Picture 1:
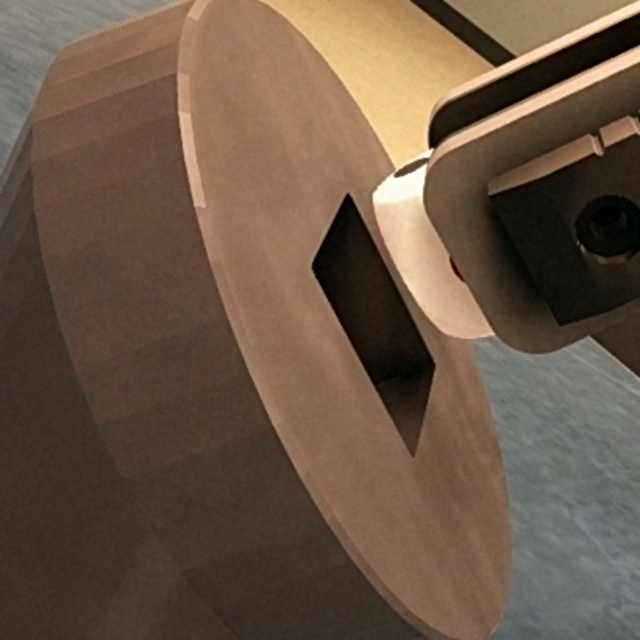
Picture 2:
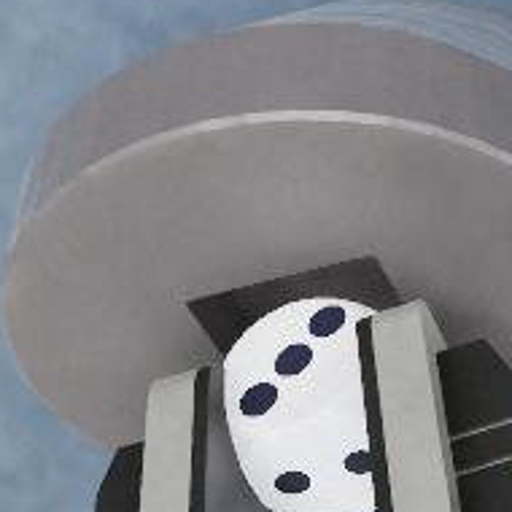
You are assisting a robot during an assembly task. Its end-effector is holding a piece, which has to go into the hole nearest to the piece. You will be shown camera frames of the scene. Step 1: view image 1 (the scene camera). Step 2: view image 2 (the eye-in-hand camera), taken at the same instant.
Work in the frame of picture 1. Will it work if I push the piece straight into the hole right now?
No. Swing the piece's tail end 6° down in the image and 3° toward the camera, pivoting on its leading end. Move the piece 4.4 mm down in the image. Then slide it straight in.
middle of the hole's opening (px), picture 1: (380, 321)
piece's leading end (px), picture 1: (411, 264)
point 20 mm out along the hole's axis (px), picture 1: (559, 258)
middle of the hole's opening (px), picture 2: (316, 337)
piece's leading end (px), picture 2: (321, 350)
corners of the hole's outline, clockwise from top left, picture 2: (182, 301), (374, 254), (443, 372), (264, 412)
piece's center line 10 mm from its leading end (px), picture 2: (324, 422)
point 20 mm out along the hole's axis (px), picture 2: (312, 494)
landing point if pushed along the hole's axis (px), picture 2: (322, 313)
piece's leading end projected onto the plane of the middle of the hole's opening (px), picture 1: (366, 280)

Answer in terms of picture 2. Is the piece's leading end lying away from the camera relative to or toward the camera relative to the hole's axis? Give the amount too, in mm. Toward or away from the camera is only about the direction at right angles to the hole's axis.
toward, 4.5 mm

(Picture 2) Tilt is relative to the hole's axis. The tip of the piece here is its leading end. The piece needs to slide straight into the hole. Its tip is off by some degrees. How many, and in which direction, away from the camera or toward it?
6 degrees, away from the camera.

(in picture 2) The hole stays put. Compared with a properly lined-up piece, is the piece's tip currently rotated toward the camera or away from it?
The tip is rotated 6° away from the camera.
